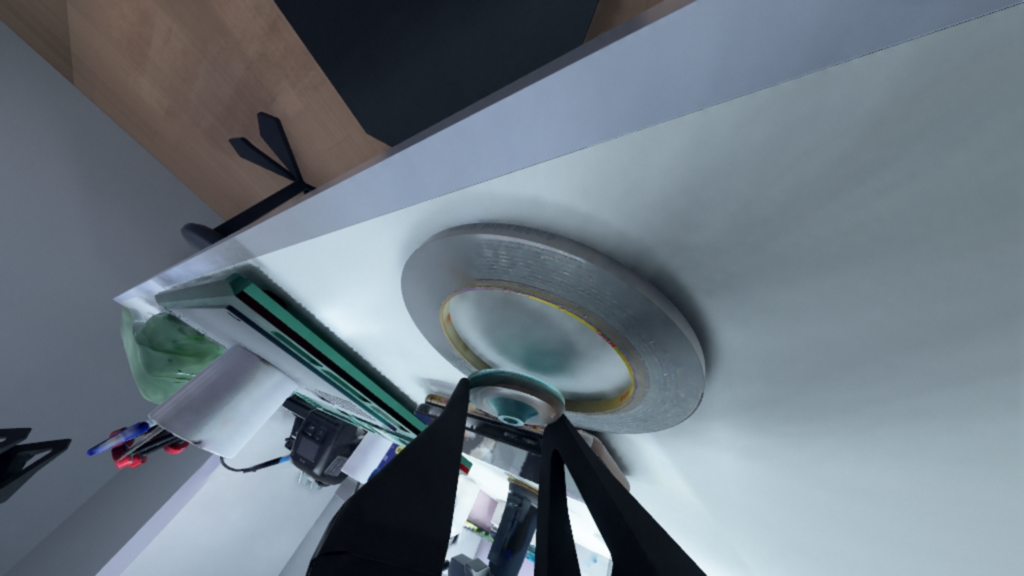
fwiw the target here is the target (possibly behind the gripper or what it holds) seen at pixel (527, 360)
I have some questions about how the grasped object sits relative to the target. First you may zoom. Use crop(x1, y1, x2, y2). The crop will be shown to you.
crop(360, 140, 740, 520)
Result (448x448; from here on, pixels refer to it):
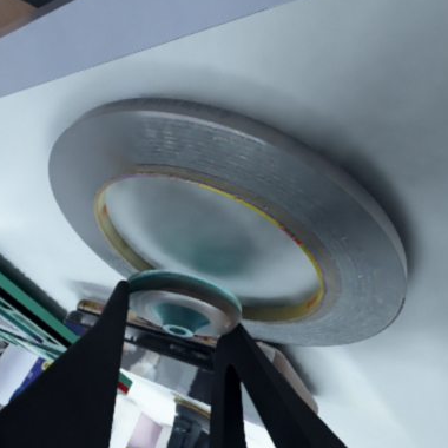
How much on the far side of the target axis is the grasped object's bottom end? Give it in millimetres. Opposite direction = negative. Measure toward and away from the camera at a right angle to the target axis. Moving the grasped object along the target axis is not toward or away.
17.9
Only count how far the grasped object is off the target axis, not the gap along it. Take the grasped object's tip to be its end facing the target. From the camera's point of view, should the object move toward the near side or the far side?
Toward the near side.
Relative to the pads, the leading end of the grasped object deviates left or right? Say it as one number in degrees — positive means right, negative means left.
1
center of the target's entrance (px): (197, 259)
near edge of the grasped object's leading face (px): (193, 271)
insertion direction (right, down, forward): [0.40, -0.69, 0.60]
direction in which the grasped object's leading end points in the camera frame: [0.23, -0.75, 0.62]
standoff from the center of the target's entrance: 5.9 mm
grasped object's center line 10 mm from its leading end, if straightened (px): (172, 318)
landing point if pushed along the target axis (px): (189, 279)
